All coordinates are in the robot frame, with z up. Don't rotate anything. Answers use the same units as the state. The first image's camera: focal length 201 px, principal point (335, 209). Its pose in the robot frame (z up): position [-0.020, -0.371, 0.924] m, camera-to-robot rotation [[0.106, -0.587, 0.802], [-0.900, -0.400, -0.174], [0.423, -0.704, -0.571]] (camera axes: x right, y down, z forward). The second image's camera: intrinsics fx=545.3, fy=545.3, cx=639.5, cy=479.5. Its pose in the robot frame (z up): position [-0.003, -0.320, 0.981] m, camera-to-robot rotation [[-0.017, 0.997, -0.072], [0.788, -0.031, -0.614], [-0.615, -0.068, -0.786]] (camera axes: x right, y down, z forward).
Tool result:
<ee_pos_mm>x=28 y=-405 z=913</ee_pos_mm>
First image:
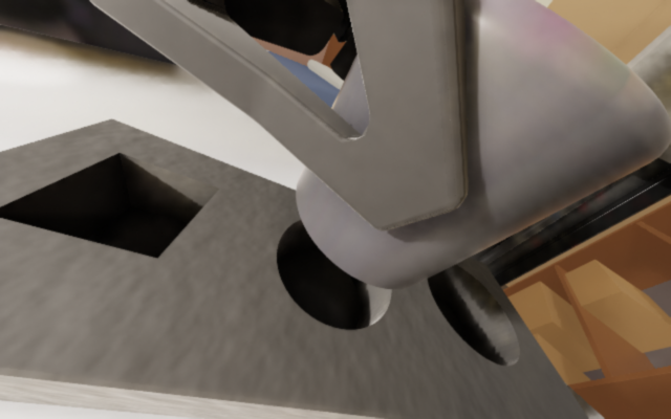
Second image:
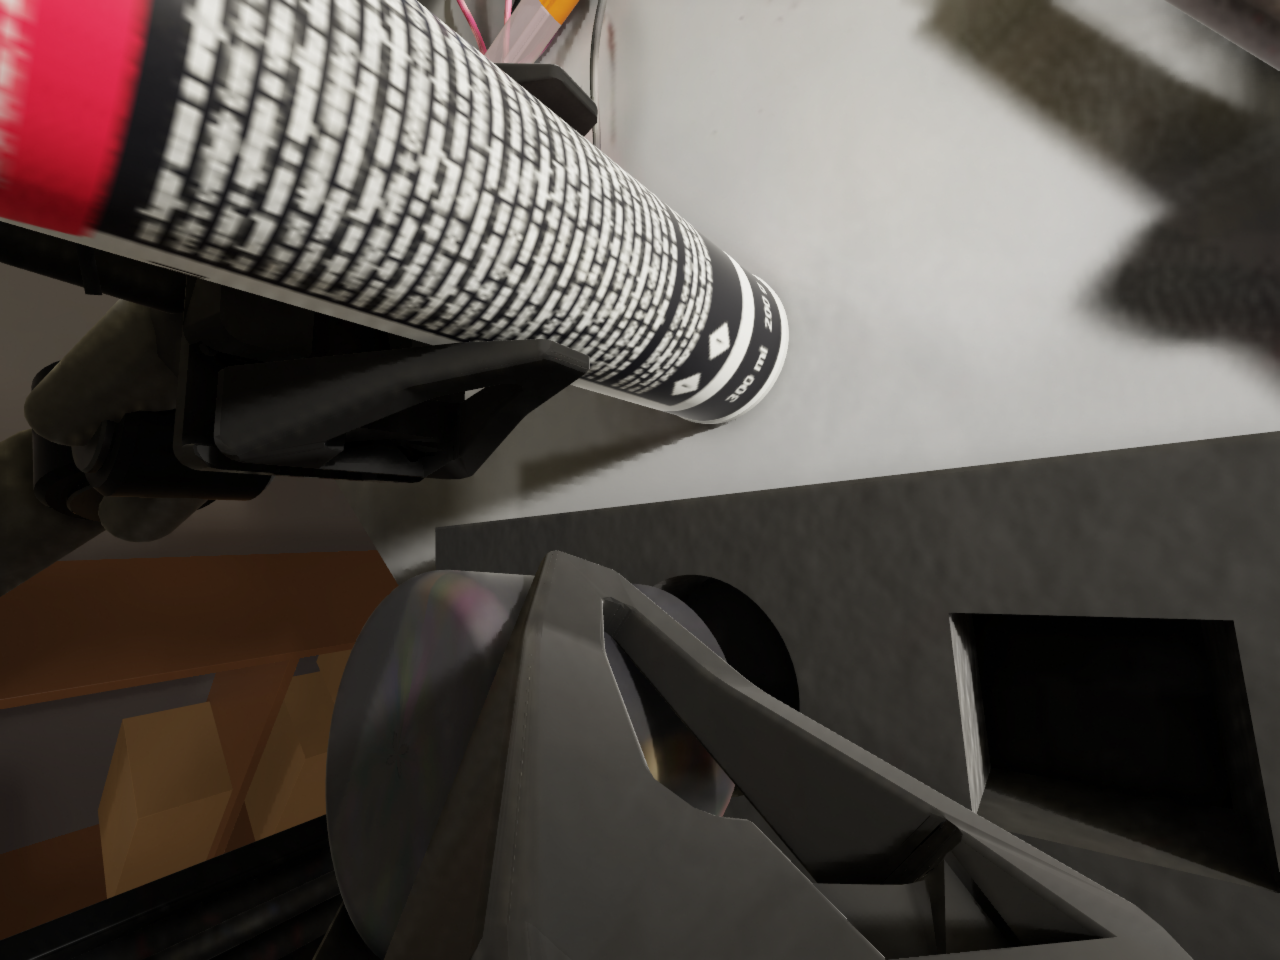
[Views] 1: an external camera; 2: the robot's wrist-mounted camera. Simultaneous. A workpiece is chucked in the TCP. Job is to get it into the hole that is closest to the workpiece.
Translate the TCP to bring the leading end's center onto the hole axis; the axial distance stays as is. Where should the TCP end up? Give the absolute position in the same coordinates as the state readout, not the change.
x=29 y=-408 z=913
